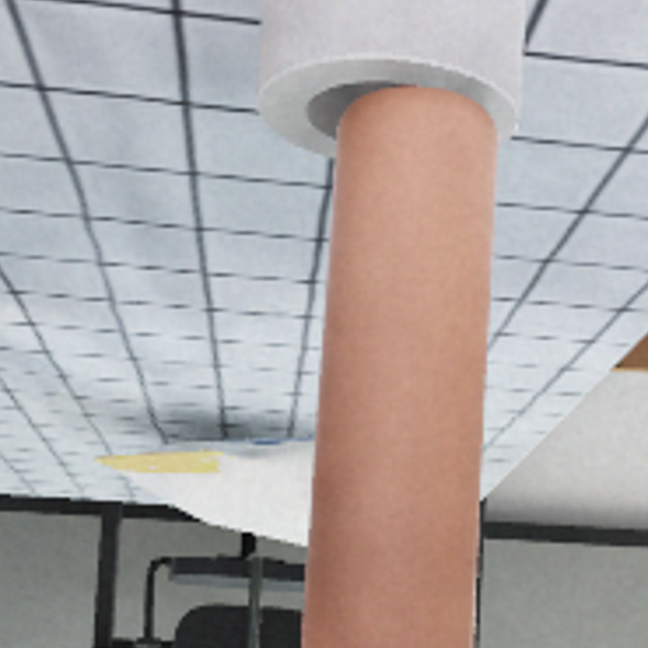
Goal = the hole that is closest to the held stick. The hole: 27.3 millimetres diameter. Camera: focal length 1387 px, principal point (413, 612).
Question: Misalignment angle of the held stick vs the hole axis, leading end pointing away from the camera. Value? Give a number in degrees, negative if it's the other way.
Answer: 6
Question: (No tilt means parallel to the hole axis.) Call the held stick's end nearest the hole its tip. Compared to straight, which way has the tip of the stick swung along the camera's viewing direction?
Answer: Away from the camera
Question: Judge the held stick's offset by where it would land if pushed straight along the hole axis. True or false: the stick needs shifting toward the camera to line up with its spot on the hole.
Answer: False
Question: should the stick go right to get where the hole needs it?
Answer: no
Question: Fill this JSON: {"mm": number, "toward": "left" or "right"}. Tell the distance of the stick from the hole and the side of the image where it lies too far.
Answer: {"mm": 5.0, "toward": "right"}
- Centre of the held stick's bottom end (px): (418, 124)
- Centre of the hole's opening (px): (388, 118)
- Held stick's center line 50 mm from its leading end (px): (403, 422)
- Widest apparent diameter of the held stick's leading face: 158 px
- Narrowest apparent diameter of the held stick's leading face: 82 px
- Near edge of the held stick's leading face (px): (421, 81)
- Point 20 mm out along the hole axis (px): (381, 236)
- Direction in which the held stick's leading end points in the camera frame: [0.05, -0.98, 0.17]
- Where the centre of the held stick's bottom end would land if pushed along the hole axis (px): (419, 107)
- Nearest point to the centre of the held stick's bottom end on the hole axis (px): (387, 134)
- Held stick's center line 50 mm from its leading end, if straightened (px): (402, 430)
